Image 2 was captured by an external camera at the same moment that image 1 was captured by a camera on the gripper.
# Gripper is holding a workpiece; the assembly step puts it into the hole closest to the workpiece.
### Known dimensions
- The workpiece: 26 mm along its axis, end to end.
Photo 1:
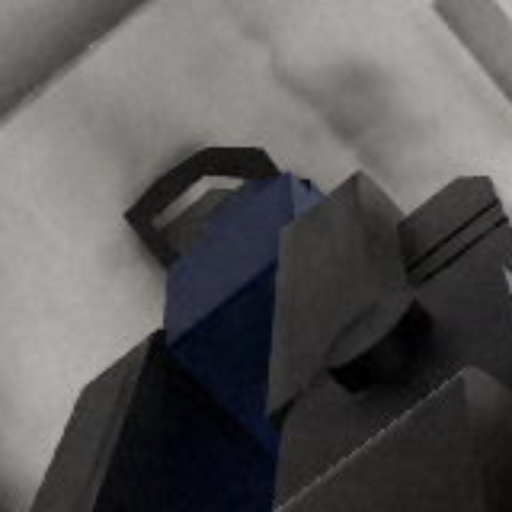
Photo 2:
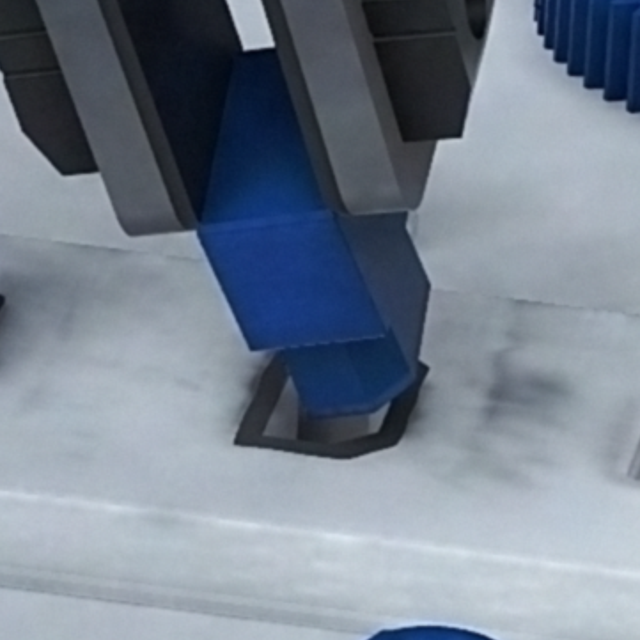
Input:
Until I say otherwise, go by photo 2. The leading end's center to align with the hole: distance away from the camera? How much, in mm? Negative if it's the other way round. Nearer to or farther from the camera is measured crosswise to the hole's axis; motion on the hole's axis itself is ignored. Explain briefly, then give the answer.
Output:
Leading end at [373, 338], hole at [335, 396]
Gap along the axis ≈ 7.3 mm
Pushed straight in, it lands at [369, 415]
Its miss has a component of 17.8 px closer to the camera
Scale that way ≈ 5.2 px/mm
Offset = 17.8 / 5.2 = 3.4 mm
So: +3.4

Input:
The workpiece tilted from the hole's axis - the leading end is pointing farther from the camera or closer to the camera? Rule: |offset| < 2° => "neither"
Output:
farther

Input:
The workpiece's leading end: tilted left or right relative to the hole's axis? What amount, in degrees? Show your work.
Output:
Leading end at [373, 338]
20 mm back along its center line: [301, 176]
If it were straight, that would be at [384, 123]
The difference has a component of 80.0 px left
At about 12.03 px/mm, that's 80.0 / 12.03 = 6.7 mm
Its upper end leans asin(6.7 / 20) = 20° that way, so its leading end points right
So: right, 20°
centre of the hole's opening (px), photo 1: [260, 265]
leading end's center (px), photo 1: [312, 258]
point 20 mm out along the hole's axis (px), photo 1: [253, 246]
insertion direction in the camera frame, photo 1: [-0.09, 0.00, 1.00]
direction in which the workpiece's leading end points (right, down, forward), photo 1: [-0.11, -0.47, 0.88]
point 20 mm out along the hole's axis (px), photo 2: [345, 183]
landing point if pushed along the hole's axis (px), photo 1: [311, 264]

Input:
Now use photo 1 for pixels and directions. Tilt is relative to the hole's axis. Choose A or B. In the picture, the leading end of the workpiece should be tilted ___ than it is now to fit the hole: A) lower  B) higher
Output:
A

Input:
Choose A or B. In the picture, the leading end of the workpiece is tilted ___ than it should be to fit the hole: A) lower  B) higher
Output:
B
